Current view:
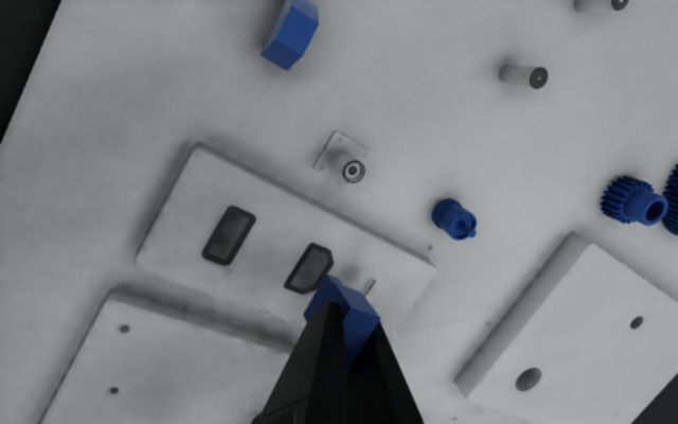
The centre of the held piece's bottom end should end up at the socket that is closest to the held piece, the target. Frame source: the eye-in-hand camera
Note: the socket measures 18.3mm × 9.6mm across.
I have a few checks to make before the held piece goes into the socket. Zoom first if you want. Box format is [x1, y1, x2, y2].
[230, 230, 400, 400]
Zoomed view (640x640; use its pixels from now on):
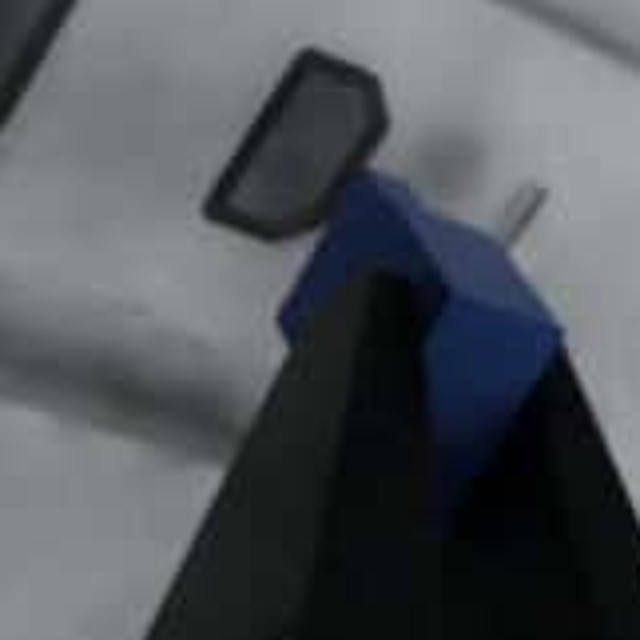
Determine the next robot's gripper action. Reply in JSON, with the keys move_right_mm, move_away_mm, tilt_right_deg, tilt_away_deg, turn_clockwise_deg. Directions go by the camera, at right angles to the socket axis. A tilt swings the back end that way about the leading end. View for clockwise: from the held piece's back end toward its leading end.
{"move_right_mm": -0.4, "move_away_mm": -0.2, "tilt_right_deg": -5, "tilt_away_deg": 2, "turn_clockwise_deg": 0}
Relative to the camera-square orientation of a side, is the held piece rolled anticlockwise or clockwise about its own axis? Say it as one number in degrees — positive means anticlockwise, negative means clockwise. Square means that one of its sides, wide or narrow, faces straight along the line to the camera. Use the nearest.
33
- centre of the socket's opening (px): (304,153)
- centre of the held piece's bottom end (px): (350,253)
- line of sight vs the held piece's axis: 35°
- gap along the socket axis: 19 mm
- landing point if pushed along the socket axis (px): (308,153)
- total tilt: 5°
